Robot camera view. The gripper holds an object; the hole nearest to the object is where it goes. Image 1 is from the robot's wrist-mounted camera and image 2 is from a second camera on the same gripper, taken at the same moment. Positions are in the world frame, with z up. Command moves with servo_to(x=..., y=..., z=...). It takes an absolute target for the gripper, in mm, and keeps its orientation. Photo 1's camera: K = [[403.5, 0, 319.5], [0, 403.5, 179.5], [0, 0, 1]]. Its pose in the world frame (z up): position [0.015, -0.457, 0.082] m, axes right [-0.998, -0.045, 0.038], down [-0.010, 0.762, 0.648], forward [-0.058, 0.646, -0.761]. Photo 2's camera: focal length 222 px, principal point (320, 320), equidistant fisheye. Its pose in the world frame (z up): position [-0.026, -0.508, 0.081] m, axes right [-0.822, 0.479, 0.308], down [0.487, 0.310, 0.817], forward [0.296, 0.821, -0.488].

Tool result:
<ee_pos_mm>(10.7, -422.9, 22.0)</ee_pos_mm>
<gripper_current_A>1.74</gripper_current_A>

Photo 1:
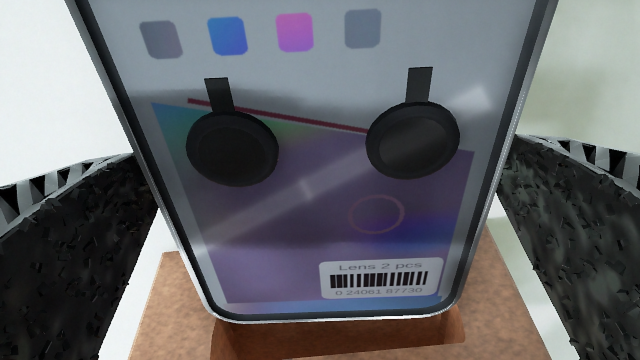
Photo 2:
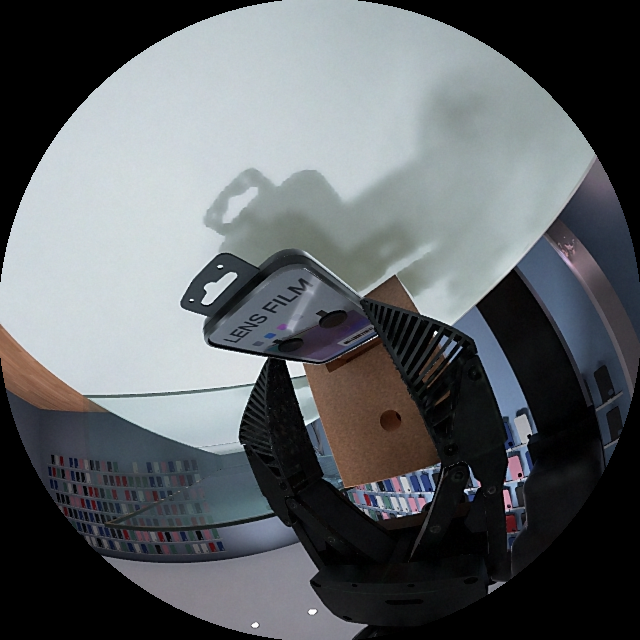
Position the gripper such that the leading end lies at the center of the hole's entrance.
servo_to(x=9.5, y=-414.7, z=22.2)
